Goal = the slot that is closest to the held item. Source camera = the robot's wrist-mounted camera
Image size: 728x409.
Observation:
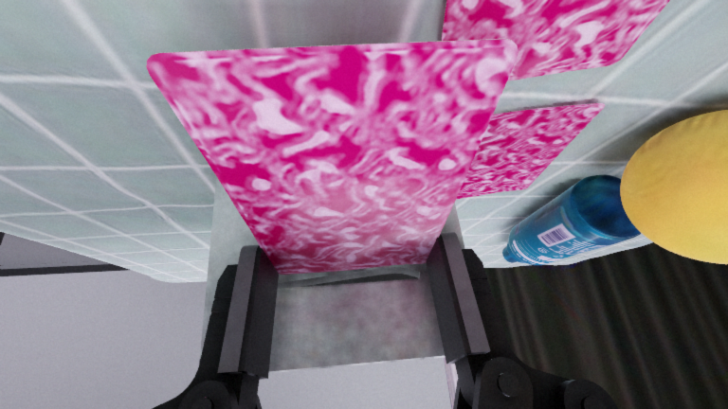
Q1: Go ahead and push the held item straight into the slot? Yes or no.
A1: No. Swing the held item's tail end 7 degrees to the left and 13 degrees toward the bottom of the picture, pivoting on its leading end. Move the held item 5.5 mm to the left and 2.6 mm toward the bottom of the picture. Then guide it straight in.
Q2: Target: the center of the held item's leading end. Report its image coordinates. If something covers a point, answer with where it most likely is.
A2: (353, 269)
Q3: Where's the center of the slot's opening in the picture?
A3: (341, 277)
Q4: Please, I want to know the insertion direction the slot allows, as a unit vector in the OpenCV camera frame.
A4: [0.12, 0.35, 0.93]
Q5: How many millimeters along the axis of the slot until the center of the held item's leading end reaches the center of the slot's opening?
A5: Hard to tell from nearly end-on: probably 0 to 13 mm. A look from the side would help.
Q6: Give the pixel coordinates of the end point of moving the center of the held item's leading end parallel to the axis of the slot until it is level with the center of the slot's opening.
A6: (355, 270)
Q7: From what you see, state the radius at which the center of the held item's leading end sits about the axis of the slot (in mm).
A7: 6.0 mm
